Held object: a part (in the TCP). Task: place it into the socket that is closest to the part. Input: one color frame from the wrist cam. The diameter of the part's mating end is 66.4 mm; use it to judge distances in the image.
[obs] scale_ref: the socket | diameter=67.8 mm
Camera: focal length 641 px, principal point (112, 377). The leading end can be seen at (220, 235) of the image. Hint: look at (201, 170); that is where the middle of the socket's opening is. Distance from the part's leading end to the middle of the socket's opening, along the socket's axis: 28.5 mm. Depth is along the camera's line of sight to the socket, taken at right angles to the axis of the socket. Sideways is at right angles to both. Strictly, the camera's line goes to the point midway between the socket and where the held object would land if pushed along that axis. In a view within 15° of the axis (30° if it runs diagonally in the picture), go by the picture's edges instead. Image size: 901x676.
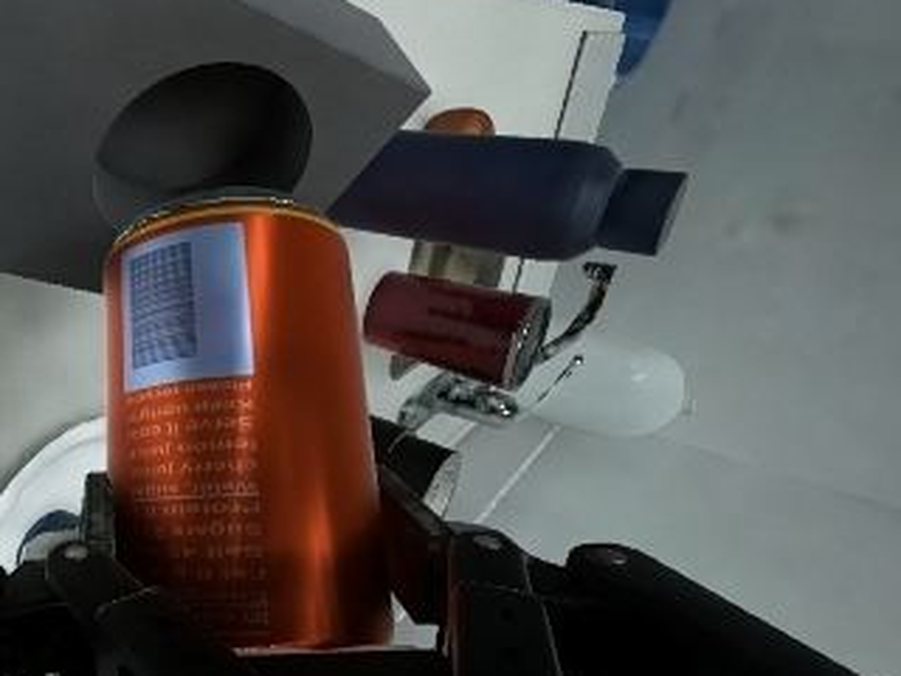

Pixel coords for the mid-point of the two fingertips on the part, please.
(228, 492)
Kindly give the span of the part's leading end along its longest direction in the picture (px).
200
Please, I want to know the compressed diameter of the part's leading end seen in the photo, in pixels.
90
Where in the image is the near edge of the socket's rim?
(169, 74)
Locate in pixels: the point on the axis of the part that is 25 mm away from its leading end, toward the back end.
(224, 319)
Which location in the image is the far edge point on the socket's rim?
(226, 242)
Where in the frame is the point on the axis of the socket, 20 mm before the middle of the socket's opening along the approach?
(217, 214)
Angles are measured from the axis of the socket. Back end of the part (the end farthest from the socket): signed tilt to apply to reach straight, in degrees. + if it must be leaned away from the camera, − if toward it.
-16°
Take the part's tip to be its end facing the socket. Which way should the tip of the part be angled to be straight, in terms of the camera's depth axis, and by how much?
Away from the camera, 16°
